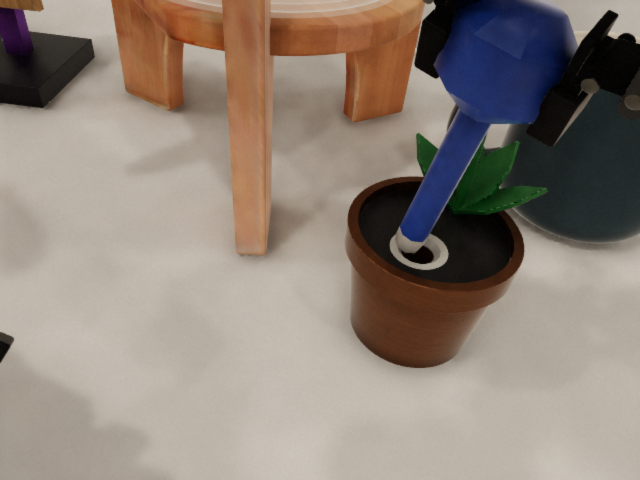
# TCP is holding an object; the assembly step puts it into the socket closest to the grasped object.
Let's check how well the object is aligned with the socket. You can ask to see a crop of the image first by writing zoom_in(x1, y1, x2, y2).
zoom_in(340, 160, 480, 300)
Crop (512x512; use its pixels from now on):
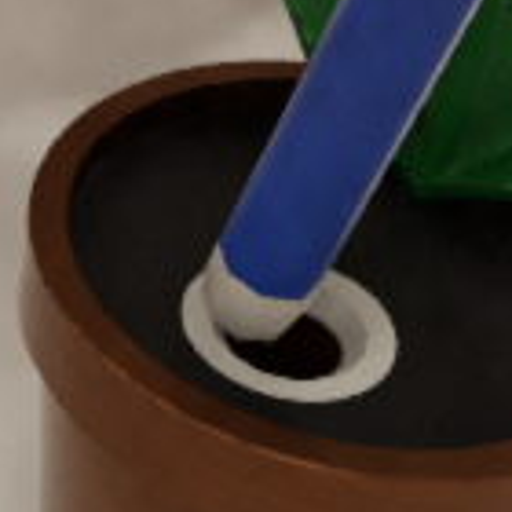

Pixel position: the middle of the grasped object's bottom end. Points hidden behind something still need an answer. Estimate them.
[244, 310]

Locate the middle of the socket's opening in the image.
[288, 325]

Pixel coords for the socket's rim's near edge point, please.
[276, 373]

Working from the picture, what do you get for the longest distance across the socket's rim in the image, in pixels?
150 px

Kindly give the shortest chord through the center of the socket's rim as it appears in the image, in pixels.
95 px

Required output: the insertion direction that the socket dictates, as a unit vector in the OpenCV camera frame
[-0.09, 0.75, 0.66]

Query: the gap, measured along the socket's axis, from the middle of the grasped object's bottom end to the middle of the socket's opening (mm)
3 mm

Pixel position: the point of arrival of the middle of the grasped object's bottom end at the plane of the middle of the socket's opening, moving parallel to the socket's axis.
[238, 332]

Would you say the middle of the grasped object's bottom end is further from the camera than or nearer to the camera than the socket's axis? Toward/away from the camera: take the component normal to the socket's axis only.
nearer

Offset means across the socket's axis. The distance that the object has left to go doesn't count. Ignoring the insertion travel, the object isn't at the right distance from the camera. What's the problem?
It's too close to the camera.

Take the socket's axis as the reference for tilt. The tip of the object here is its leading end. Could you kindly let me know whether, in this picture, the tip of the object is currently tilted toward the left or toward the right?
The tip is tilted toward the left.
